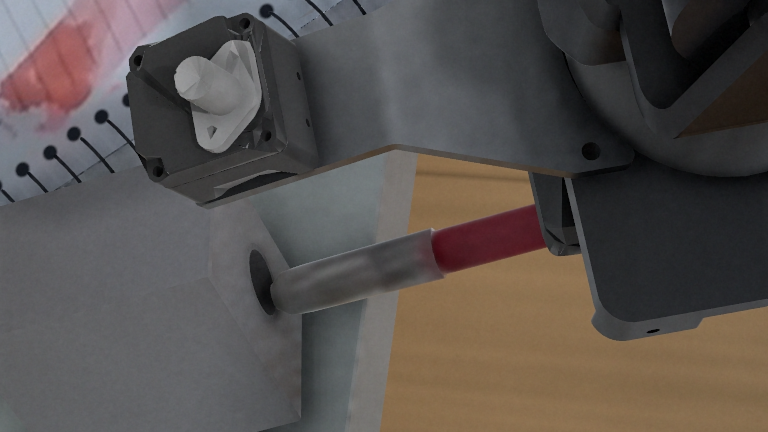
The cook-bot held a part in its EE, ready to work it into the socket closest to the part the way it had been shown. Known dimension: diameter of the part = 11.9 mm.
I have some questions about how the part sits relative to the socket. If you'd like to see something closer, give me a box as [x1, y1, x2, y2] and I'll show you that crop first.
[150, 180, 400, 430]
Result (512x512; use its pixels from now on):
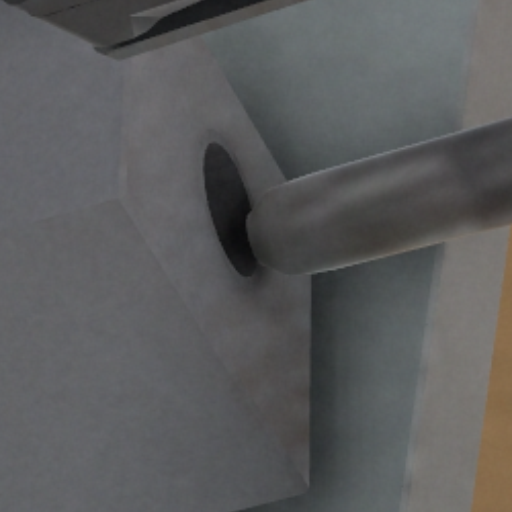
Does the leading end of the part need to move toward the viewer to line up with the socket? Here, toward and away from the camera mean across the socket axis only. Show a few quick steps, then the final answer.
Leading end at (251, 240), socket at (230, 209)
Gap along the axis ≈ 0.7 mm
Pushed straight in, it lands at (246, 242)
Its miss has a component of 6.2 px away from the viewer
Scale that way ≈ 2.59 px/mm
Offset = 6.2 / 2.59 = 2.4 mm
=> yes
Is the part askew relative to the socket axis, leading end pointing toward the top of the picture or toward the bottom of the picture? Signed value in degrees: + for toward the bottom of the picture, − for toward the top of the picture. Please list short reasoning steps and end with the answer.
Leading end at (251, 240)
30 mm back along its center line: (500, 173)
If it were straight, that would be at (500, 172)
The difference has a component of 1.0 px toward the bottom of the picture
At about 8.95 px/mm, that's 1.0 / 8.95 = 0.1 mm
Its rear end leans asin(0.1 / 30) = 0° that way
=> 0
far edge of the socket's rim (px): (250, 204)
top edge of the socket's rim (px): (212, 141)
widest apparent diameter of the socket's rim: 139 px
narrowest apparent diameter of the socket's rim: 41 px
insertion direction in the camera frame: [-0.94, 0.26, 0.23]
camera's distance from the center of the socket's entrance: 51.4 cm
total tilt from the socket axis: 0°
